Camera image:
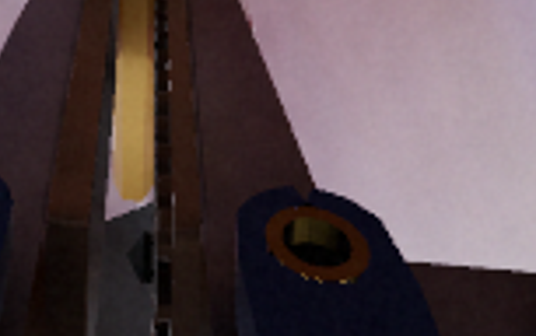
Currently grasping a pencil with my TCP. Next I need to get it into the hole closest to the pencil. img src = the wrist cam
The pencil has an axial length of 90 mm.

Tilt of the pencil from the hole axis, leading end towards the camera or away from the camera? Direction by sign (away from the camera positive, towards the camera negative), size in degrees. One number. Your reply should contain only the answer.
9
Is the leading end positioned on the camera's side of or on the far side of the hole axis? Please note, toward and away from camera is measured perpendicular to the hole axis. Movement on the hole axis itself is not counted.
far side
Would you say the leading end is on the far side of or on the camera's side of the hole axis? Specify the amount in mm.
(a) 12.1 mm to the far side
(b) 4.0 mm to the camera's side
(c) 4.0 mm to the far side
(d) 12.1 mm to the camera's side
c
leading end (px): (133, 183)
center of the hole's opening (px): (157, 257)
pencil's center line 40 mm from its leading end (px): (136, 19)
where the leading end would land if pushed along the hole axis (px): (131, 231)
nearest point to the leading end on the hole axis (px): (159, 209)
